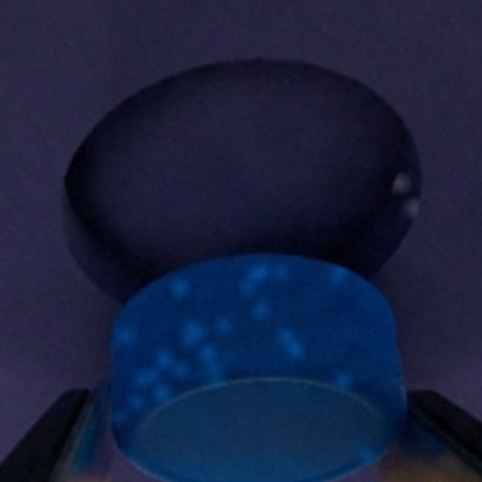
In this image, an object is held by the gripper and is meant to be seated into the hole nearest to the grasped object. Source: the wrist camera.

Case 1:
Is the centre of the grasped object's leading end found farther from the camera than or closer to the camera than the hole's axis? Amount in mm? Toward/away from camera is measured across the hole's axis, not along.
Farther, 13.6 mm

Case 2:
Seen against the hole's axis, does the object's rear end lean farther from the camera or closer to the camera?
Farther

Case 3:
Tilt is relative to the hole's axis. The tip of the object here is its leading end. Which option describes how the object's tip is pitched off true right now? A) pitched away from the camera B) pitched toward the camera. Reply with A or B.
B

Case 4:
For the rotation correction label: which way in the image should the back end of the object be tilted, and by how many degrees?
Right, 4°

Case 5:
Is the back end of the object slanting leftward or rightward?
It slants leftward.

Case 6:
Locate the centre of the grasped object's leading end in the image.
(252, 340)

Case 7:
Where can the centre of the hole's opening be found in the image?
(241, 214)

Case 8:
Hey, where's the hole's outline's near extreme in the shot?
(218, 61)

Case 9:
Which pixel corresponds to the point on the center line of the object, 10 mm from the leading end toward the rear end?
(258, 422)

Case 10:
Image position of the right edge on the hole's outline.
(421, 186)

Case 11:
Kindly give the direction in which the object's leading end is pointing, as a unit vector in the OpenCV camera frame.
[-0.02, -0.81, 0.59]

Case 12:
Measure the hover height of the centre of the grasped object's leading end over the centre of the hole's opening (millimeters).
5.5 mm

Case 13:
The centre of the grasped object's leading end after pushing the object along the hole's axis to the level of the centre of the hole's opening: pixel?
(246, 302)
